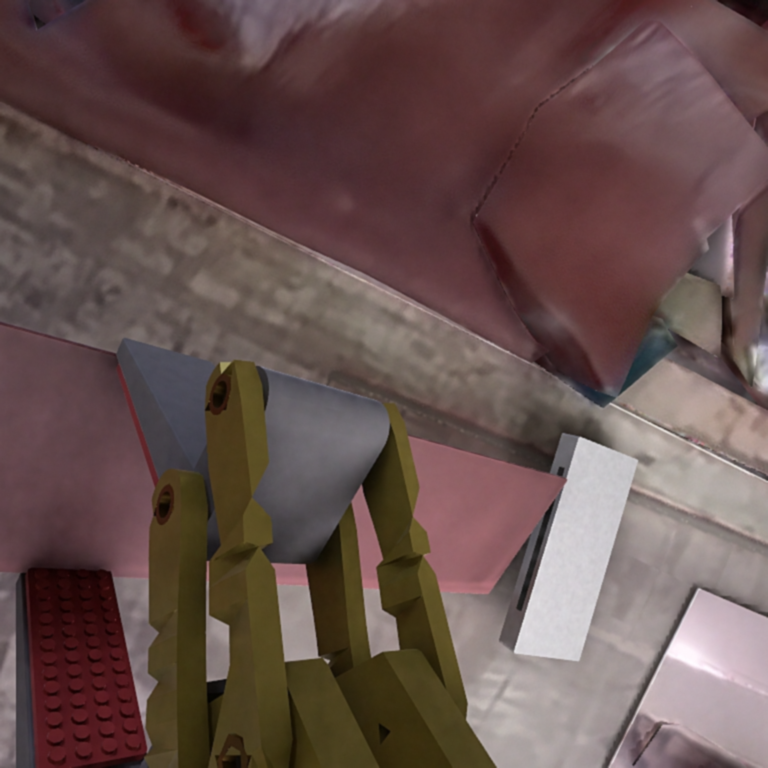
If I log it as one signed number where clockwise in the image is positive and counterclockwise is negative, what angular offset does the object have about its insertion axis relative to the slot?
21.6°

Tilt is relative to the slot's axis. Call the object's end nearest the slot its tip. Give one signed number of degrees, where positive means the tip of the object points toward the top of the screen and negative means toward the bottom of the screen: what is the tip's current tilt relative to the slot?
3.4

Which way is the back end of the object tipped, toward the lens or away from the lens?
Toward the lens

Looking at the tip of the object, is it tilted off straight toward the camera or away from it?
Away

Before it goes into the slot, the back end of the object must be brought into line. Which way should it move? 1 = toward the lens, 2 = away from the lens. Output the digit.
2

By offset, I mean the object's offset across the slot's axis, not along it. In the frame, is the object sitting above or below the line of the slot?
Below
